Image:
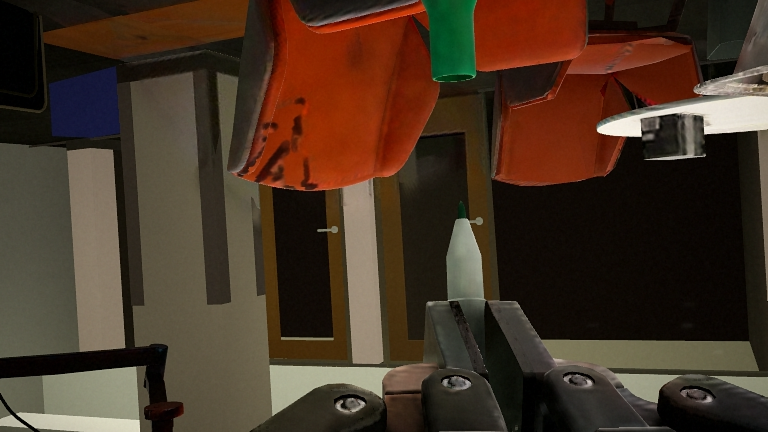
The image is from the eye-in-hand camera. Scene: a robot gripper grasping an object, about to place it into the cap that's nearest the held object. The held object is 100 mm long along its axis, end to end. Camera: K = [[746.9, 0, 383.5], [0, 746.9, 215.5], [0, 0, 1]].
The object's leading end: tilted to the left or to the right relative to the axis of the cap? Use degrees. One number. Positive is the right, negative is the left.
0
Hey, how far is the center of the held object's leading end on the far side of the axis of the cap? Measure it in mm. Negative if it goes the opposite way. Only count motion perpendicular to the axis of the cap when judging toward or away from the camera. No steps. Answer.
-0.1
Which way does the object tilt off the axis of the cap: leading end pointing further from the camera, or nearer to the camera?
further
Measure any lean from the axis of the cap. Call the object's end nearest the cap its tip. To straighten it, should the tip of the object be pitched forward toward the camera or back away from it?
The tip should be pitched forward toward the camera.
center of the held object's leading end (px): (460, 199)
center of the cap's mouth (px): (454, 78)
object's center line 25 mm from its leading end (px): (466, 302)
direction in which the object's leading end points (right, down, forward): [-0.02, -0.97, 0.25]
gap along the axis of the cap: 29.7 mm
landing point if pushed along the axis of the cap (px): (454, 77)
